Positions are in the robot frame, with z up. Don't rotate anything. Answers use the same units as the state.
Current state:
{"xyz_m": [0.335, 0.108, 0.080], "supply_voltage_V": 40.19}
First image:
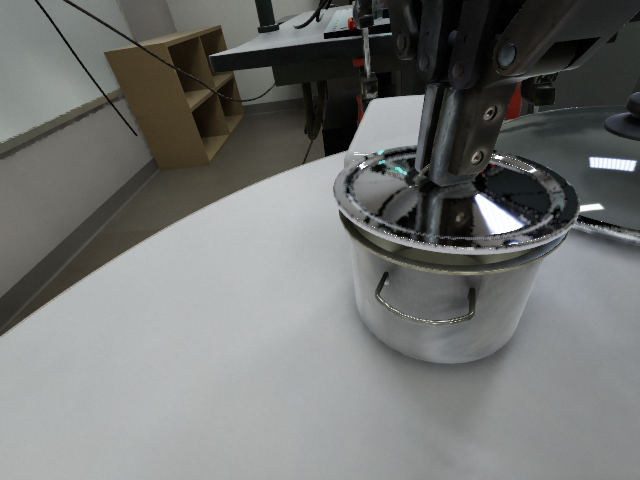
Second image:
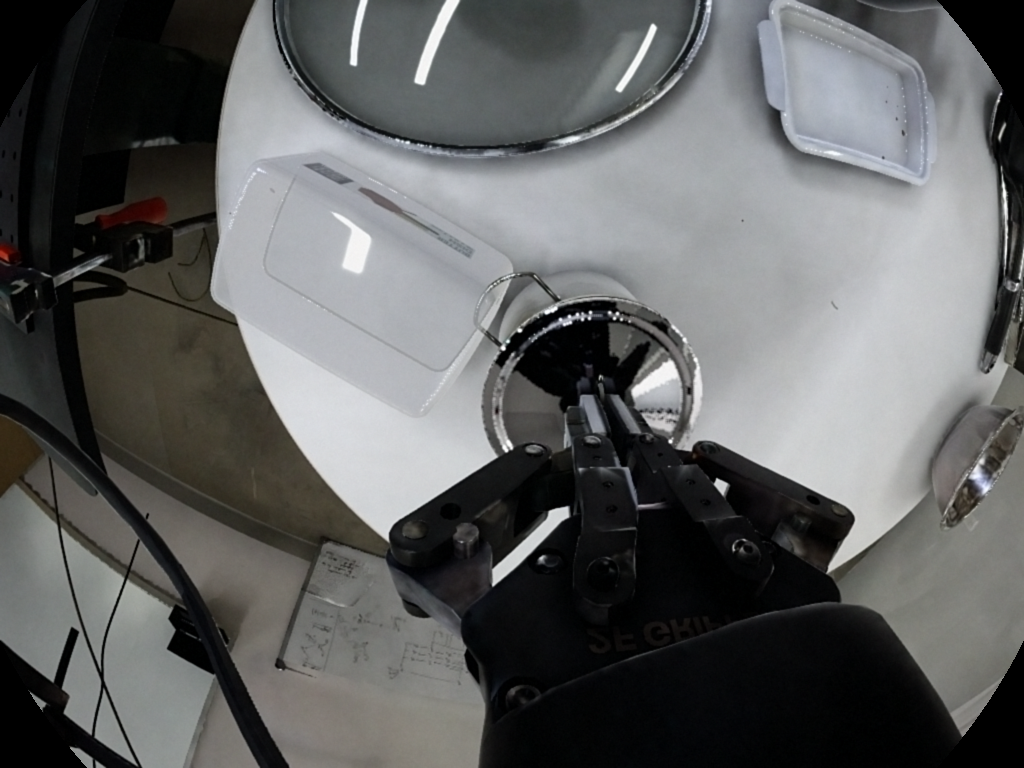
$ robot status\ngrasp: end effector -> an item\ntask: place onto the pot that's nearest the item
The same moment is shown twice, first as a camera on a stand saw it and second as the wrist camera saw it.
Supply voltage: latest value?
40.19 V
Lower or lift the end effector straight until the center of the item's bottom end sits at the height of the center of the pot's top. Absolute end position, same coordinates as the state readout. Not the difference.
[0.335, 0.108, 0.074]
